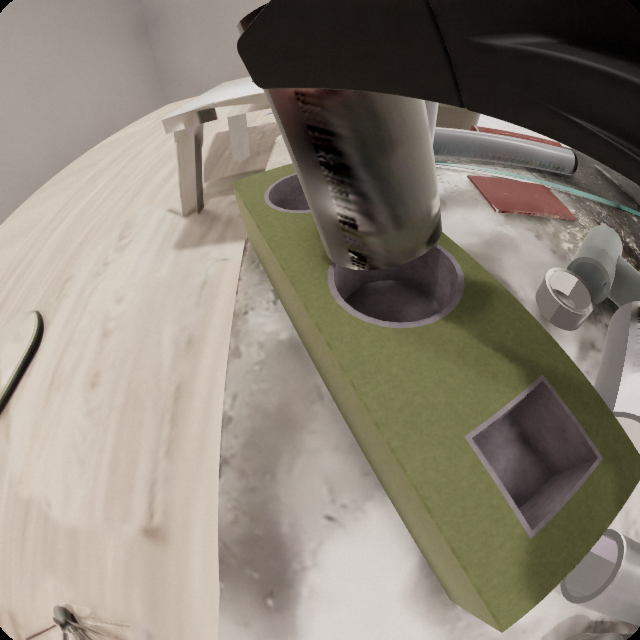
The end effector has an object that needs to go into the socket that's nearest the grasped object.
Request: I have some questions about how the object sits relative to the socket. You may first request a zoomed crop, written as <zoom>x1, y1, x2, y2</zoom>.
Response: <zoom>250, 30, 580, 360</zoom>
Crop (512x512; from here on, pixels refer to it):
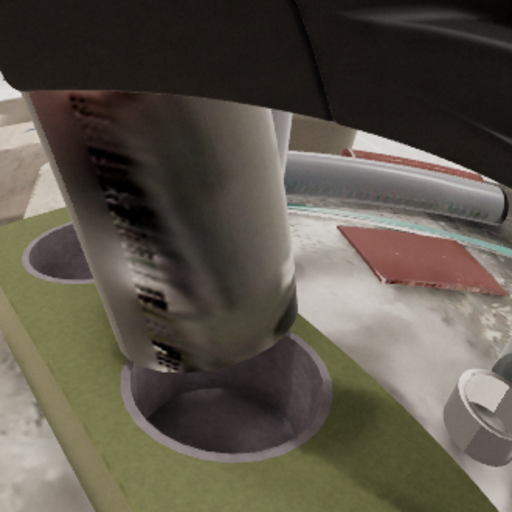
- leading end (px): (206, 313)
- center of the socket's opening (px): (228, 376)
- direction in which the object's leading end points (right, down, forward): [0.30, 0.65, 0.69]
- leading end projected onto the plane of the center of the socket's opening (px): (204, 346)
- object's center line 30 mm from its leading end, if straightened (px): (211, 155)
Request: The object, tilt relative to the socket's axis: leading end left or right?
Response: right
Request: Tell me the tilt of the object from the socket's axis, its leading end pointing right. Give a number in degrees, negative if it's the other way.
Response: 13
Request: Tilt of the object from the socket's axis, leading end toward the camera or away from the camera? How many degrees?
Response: toward, 2°
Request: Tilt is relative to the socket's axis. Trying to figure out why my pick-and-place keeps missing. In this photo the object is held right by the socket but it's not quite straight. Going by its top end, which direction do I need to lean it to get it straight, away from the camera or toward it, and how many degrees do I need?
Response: Toward the camera, 2°
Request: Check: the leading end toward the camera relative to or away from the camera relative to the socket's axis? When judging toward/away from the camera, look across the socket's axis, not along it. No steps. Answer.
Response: away
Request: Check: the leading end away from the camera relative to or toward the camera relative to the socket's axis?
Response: away
